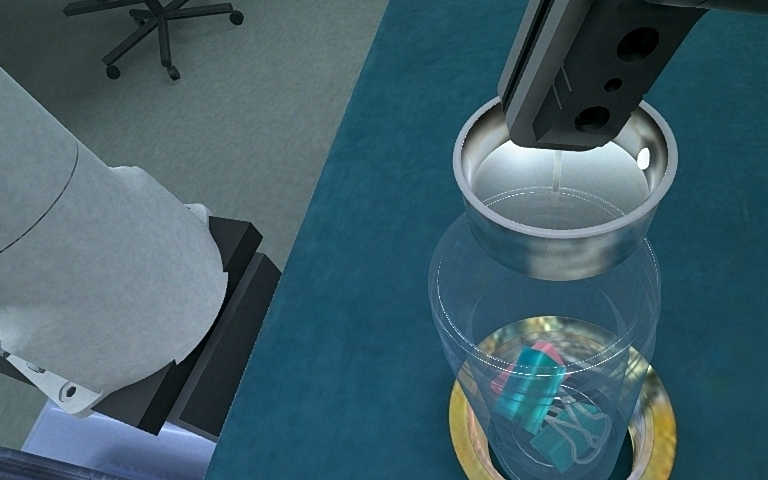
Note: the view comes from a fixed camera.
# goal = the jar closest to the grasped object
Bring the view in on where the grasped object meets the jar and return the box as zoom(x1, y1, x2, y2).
zoom(298, 10, 768, 480)
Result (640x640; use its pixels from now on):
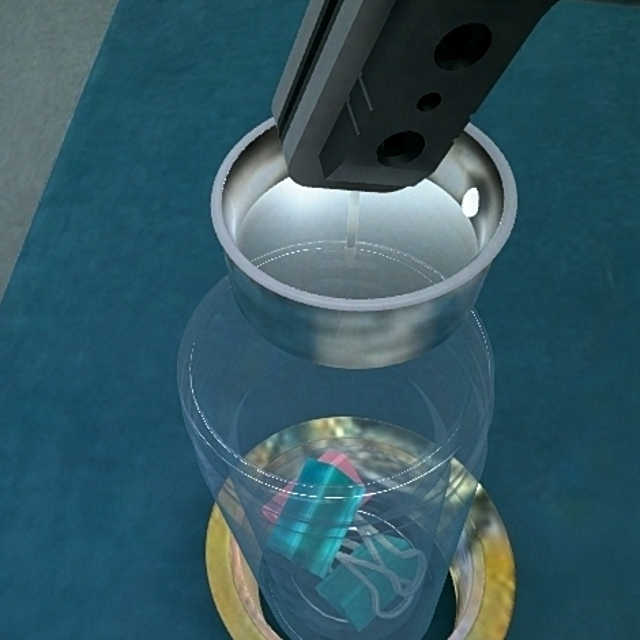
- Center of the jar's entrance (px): (324, 354)
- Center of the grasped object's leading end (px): (349, 265)
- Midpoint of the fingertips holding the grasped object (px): (353, 121)
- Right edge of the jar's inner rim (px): (472, 348)
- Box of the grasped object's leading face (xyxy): [229, 180, 480, 369]
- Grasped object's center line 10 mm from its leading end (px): (351, 233)
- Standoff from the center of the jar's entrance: 10.0 mm
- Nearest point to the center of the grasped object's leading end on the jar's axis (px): (321, 328)
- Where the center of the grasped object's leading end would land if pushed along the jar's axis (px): (350, 294)
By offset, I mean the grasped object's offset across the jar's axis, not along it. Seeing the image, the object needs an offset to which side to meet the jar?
The left
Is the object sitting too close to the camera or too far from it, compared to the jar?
Too far
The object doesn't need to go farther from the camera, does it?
No, it doesn't.
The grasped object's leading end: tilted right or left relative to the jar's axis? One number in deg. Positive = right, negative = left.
-4
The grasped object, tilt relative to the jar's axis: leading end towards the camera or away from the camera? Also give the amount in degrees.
Towards, 1°
